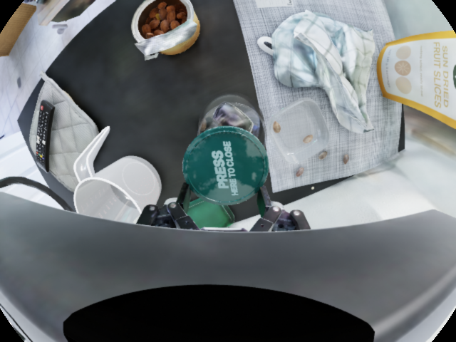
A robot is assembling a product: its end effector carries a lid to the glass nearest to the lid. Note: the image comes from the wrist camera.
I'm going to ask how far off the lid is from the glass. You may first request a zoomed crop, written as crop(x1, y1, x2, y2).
crop(140, 50, 330, 240)
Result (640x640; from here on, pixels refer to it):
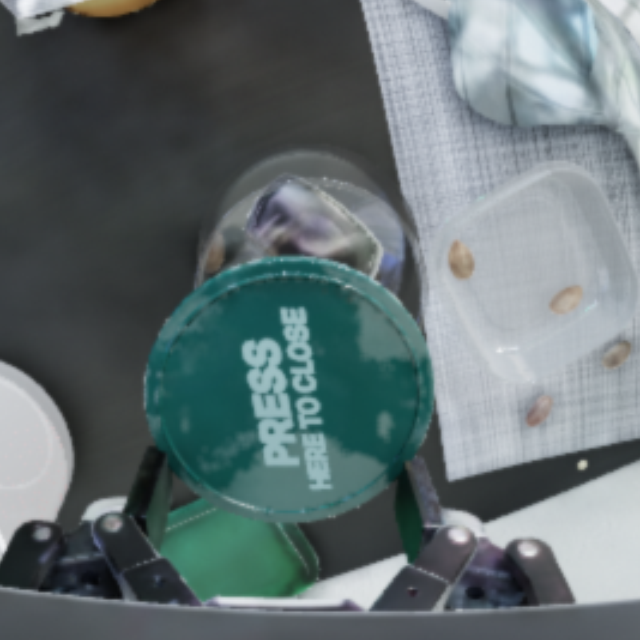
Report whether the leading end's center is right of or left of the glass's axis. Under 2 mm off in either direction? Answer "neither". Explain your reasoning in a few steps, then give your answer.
Leading end at (289, 397), glass at (312, 296)
Gap along the axis ≈ 8.7 mm
Pushed straight on, it lands at (289, 386)
Its miss has a component of 24.0 px left
Scale that way ≈ 3.23 px/mm
Offset = 24.0 / 3.23 = 7.4 mm
=> left
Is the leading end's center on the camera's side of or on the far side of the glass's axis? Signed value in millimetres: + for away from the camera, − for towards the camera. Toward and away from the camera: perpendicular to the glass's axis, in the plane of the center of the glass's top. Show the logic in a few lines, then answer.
Leading end at (289, 397), glass at (312, 296)
Gap along the axis ≈ 8.7 mm
Pushed straight on, it lands at (289, 386)
Its miss has a component of 89.8 px away from the camera
Scale that way ≈ 3.05 px/mm
Offset = 89.8 / 3.05 = 29.4 mm
=> 29.4
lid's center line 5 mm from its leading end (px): (289, 404)
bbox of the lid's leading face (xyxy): [148, 255, 430, 514]
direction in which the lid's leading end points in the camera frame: [-0.01, -0.44, 0.90]
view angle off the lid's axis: 25°
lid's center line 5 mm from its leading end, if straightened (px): (288, 404)
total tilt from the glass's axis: 1°
